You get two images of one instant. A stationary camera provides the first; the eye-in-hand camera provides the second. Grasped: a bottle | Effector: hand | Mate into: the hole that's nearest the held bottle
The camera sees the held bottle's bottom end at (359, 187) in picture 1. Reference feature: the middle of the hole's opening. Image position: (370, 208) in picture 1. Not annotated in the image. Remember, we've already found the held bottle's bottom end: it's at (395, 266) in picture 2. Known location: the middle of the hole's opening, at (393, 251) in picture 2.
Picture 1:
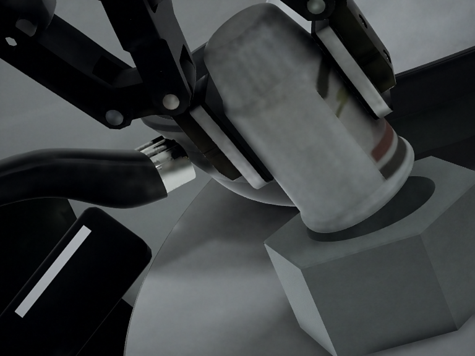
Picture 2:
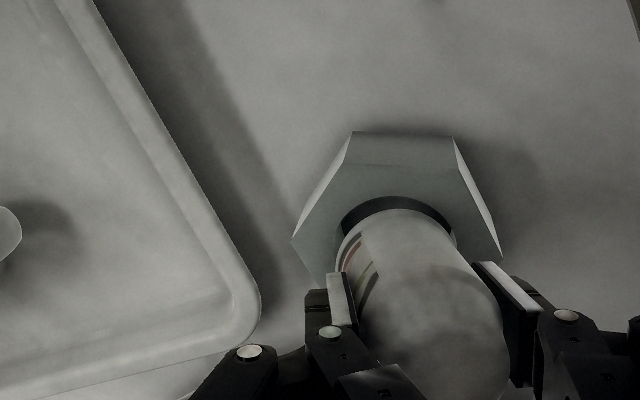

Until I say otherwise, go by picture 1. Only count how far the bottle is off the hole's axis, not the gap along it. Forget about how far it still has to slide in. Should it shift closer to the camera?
Yes
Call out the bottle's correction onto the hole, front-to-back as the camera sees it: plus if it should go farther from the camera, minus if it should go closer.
-2 mm
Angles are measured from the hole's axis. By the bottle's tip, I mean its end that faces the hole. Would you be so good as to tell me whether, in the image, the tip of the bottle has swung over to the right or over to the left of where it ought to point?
It has swung 14° over to the right.
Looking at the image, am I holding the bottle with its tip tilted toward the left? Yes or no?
No
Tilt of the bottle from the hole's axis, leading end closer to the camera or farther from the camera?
farther
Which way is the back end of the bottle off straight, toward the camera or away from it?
Toward the camera, by 10°.
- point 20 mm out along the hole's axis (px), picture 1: (348, 154)
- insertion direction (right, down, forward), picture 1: [0.38, 0.88, 0.27]
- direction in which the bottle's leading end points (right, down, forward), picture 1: [0.59, 0.71, 0.39]
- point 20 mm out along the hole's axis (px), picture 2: (391, 282)
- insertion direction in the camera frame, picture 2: [0.16, -0.44, 0.89]
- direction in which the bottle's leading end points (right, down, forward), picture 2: [-0.04, -0.24, 0.97]
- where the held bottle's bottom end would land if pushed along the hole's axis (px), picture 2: (396, 255)
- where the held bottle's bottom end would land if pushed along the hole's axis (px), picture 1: (367, 206)
